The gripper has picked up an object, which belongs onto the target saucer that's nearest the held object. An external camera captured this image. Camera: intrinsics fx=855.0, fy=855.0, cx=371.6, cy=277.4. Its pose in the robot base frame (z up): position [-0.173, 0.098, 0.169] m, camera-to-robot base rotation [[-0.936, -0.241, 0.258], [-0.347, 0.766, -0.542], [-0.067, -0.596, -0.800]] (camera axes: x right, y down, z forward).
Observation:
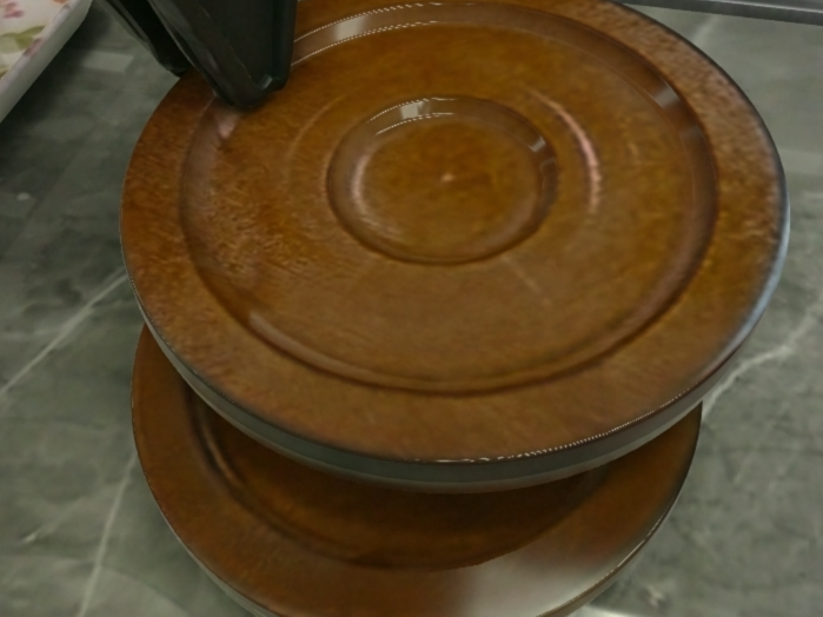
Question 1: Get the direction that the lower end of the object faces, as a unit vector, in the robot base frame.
[0.00, 0.00, -1.00]

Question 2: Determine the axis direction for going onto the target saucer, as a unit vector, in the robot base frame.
[0.00, 0.00, -1.00]

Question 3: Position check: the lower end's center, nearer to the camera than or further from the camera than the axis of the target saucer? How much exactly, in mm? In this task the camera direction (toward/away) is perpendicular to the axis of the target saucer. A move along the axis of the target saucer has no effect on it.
12.8 mm further

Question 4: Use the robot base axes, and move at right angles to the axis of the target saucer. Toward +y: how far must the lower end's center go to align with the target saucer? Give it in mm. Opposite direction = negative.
14.5

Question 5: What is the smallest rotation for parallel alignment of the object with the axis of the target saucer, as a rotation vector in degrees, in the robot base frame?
[0, 0, 0]

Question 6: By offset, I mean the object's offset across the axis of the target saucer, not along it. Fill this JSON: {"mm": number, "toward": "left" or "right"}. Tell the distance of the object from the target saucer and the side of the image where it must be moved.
{"mm": 7.2, "toward": "left"}

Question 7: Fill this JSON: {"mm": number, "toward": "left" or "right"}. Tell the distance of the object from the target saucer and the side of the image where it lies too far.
{"mm": 7.2, "toward": "right"}

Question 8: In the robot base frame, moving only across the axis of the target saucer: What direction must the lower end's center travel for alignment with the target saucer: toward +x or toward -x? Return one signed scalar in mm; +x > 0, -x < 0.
2.5
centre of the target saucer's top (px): (410, 347)
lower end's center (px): (443, 206)
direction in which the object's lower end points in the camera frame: [0.07, 0.60, 0.80]
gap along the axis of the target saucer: 27.7 mm
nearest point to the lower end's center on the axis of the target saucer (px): (405, 262)
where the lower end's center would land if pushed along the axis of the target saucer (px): (443, 294)
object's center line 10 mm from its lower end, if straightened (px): (443, 167)
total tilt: 0°
